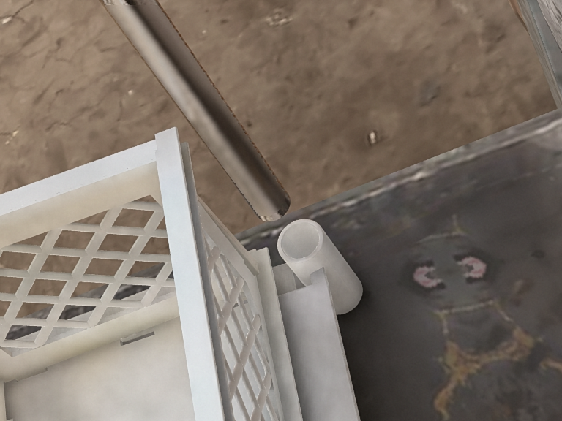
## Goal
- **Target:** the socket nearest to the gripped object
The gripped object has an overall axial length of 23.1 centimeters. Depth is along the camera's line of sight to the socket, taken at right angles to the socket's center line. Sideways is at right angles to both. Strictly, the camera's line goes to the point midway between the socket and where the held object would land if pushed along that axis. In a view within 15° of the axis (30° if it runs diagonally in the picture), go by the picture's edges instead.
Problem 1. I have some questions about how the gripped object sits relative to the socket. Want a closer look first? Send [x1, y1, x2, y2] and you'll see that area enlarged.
[200, 130, 370, 300]
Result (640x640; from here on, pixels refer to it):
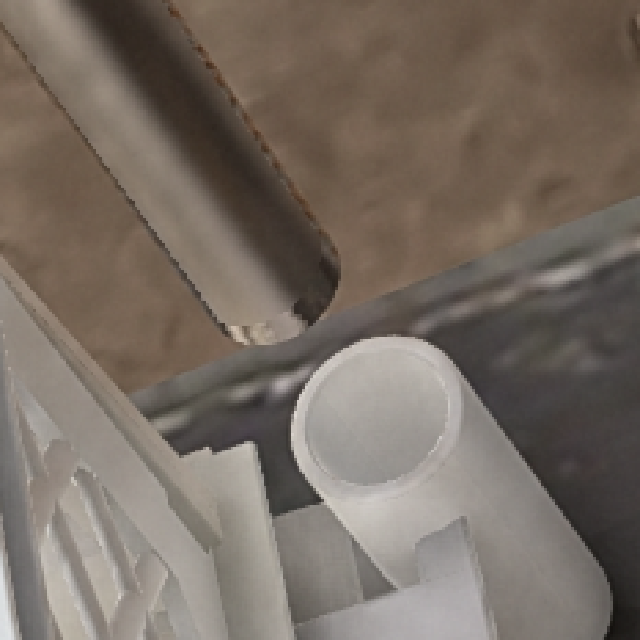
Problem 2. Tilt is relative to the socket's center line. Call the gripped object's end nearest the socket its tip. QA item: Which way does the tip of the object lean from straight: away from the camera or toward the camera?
The tip leans 2° away from the camera.
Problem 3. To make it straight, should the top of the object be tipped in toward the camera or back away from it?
It should be tipped 2 degrees back away from the camera.
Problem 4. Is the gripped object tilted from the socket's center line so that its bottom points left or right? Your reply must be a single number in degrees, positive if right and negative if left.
-1
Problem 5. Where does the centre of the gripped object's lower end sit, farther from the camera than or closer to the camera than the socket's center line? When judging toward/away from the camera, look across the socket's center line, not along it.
farther
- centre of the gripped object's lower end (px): [271, 279]
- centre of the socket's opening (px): [376, 416]
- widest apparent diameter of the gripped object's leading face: 145 px
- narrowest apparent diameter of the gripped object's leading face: 120 px
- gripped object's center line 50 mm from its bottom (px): [110, 50]
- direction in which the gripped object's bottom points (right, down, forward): [0.32, 0.45, 0.83]
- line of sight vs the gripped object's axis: 34°
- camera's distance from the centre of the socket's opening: 63.2 cm
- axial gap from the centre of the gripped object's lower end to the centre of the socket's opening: 19.3 mm
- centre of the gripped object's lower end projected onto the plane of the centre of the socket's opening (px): [333, 361]
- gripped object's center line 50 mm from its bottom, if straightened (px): [95, 47]
